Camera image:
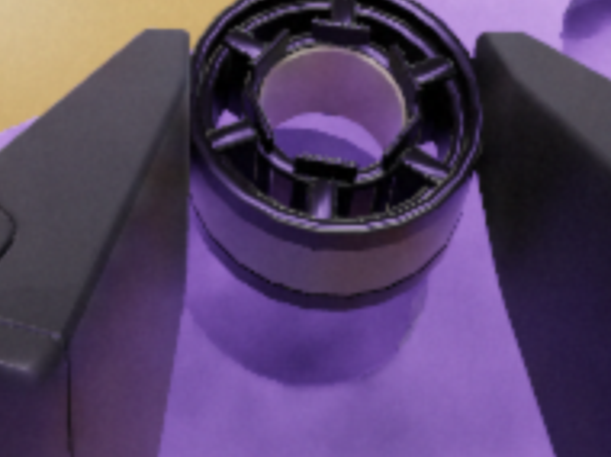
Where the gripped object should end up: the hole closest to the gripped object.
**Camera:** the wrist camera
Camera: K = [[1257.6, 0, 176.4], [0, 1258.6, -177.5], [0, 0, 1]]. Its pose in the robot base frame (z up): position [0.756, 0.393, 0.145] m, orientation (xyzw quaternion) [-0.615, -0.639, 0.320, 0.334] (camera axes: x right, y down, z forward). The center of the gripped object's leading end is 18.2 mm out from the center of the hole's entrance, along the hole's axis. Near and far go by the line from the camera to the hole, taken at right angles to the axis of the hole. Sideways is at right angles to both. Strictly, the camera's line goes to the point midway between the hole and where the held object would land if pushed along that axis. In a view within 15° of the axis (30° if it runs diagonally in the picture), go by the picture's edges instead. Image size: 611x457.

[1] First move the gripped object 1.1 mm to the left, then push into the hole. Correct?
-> Not yet. That move goes the wrong way. Swing the gripped object's tail end 8° to the right and 4° nearer to the camera, pivoting on its leading end. Move the gripped object 1.1 mm to the right. Then guide it straight in.
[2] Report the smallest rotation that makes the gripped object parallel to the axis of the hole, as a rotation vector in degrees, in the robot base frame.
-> [-5, 7, 1]
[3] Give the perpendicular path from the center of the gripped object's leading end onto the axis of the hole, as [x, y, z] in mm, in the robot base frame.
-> [0.5, 1.0, -0.2]
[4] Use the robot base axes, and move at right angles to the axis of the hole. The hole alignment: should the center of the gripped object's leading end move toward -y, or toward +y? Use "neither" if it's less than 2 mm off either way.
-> neither
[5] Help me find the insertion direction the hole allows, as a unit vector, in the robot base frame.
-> [-0.30, -0.06, -0.95]
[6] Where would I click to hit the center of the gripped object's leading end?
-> [322, 175]
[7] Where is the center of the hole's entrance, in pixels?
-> [301, 249]
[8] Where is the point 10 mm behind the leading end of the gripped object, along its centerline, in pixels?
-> [330, 117]
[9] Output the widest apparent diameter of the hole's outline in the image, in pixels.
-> 271
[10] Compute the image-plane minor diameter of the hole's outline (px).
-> 247
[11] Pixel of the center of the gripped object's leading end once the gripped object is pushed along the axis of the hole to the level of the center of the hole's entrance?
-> [292, 243]
